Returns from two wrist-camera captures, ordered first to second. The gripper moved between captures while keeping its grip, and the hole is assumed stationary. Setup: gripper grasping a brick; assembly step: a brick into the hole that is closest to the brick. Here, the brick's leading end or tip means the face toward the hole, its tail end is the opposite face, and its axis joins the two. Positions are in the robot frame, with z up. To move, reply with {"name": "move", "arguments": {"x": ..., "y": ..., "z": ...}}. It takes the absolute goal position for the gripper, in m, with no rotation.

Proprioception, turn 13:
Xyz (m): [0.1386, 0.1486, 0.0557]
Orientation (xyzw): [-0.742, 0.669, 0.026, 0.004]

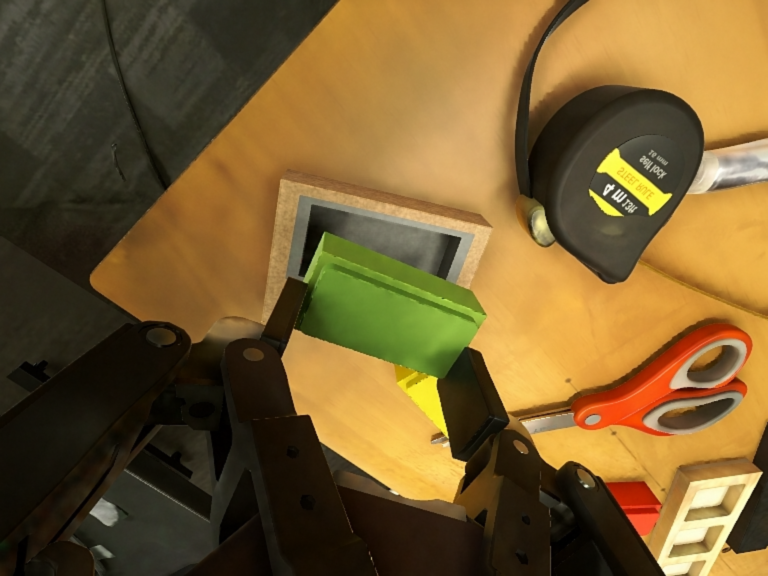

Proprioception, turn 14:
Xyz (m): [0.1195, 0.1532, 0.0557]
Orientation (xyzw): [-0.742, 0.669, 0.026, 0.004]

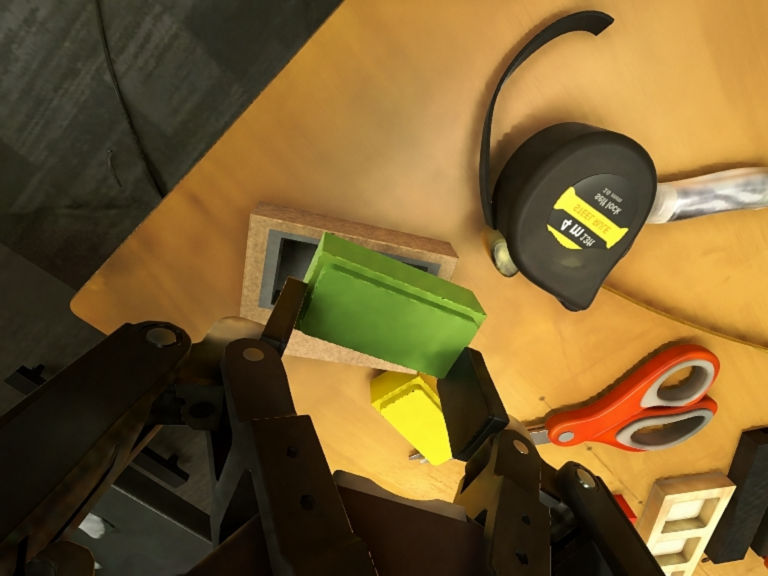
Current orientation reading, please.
[-0.742, 0.669, 0.026, 0.004]
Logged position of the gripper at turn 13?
[0.1386, 0.1486, 0.0557]
